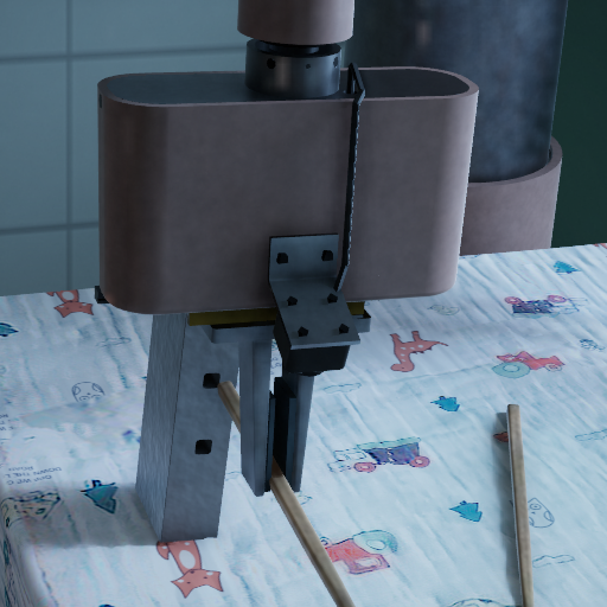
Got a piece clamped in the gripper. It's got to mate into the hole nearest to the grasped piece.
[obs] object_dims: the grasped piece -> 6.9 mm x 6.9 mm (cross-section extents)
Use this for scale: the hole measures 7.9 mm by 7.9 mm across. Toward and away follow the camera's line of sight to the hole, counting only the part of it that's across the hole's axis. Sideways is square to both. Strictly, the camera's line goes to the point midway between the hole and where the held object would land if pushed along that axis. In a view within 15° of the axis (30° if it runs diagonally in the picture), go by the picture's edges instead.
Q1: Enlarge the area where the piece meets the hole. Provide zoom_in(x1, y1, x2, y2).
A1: zoom_in(150, 310, 270, 430)
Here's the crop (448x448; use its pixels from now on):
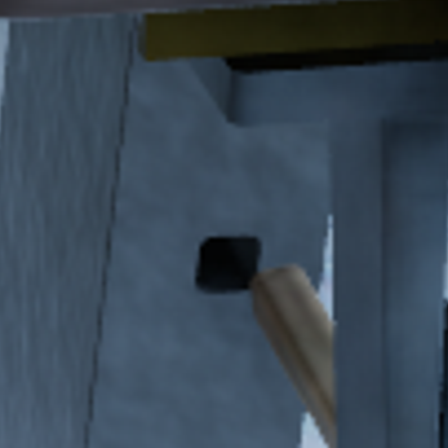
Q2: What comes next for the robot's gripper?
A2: Twist the piece 12° clockwise, as seen from its back end. Shift the piece 4 mm to the left and 1 mm away from the viewer. Then push it straight in.
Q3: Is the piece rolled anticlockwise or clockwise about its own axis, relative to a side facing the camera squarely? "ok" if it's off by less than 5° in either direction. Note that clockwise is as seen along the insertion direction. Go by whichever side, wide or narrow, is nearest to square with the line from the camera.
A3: clockwise
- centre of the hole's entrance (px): (228, 264)
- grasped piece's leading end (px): (274, 284)
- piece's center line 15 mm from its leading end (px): (307, 343)
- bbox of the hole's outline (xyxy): [193, 234, 262, 293]
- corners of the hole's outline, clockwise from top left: (200, 237), (262, 234), (255, 291), (193, 293)
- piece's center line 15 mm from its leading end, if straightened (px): (309, 343)
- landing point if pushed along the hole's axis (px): (249, 244)
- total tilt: 1°
